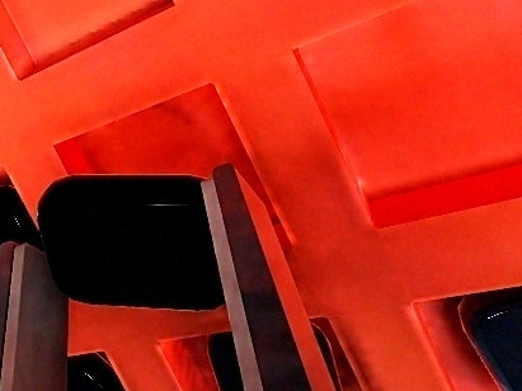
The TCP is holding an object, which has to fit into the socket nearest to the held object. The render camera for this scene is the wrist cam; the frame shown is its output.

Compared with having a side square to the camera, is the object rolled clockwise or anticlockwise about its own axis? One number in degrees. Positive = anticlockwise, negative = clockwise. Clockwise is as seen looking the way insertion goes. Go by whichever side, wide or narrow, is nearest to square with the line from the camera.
12
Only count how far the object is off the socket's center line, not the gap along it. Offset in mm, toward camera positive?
2.0 mm
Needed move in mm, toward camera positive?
-2.0 mm
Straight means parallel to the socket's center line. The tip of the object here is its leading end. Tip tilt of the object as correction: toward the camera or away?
As correction, the tip should be tilted 7° away from the camera.
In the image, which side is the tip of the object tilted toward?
Left
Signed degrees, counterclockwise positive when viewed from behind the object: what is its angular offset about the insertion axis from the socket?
-24
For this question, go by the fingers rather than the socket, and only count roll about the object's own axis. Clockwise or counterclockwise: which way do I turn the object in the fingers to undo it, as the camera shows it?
counterclockwise
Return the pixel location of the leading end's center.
(139, 227)
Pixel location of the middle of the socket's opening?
(165, 193)
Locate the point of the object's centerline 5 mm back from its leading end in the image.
(136, 244)
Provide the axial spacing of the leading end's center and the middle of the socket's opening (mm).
20.6 mm
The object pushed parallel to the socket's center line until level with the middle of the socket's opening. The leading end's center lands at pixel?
(159, 183)
